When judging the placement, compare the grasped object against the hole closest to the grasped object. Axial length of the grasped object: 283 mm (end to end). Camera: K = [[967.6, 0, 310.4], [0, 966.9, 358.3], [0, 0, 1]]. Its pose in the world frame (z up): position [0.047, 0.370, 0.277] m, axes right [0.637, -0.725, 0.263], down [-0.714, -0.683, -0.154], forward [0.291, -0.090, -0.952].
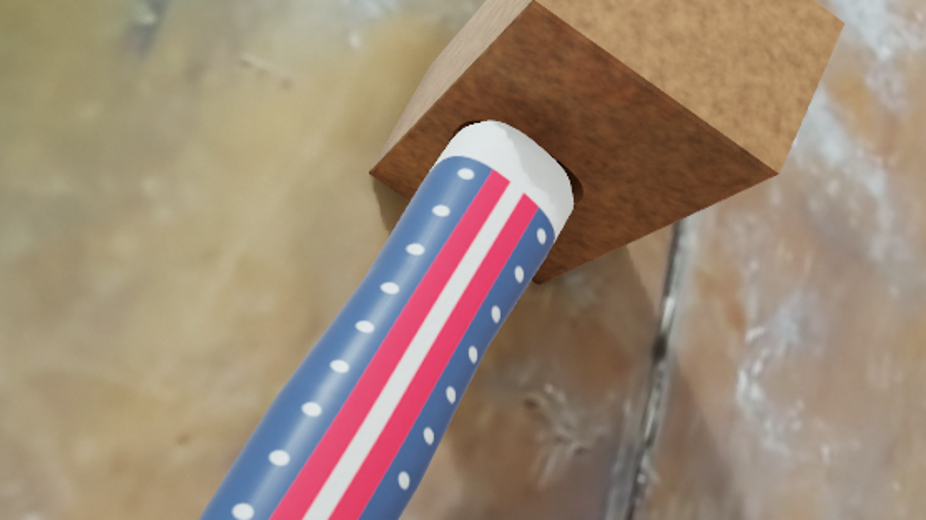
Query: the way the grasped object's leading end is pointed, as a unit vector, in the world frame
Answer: [0.97, 0.08, -0.23]
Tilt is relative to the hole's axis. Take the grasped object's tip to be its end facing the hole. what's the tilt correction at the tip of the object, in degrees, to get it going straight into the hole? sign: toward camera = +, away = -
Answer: +15°
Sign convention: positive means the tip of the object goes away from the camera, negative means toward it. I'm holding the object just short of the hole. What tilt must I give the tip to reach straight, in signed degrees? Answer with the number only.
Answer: -15
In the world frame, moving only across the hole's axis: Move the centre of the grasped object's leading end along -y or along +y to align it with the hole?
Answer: -y
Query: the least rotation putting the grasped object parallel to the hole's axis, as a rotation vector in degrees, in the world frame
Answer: [3, -13, 7]
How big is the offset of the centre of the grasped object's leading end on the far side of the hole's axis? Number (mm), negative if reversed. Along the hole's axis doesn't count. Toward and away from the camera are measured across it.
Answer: -19
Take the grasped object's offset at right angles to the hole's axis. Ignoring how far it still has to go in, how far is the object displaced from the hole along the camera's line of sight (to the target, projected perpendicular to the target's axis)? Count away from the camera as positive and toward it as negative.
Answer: -19 mm
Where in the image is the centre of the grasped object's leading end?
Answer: (518, 164)
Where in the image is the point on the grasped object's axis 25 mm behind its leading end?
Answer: (472, 237)
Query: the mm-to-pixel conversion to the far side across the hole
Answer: 2.1
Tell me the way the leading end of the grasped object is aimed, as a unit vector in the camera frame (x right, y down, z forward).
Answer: [0.50, -0.71, 0.50]
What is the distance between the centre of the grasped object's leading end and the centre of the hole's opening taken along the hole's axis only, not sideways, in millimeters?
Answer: 10
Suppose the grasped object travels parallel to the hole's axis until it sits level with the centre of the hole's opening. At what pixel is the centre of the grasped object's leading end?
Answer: (536, 130)
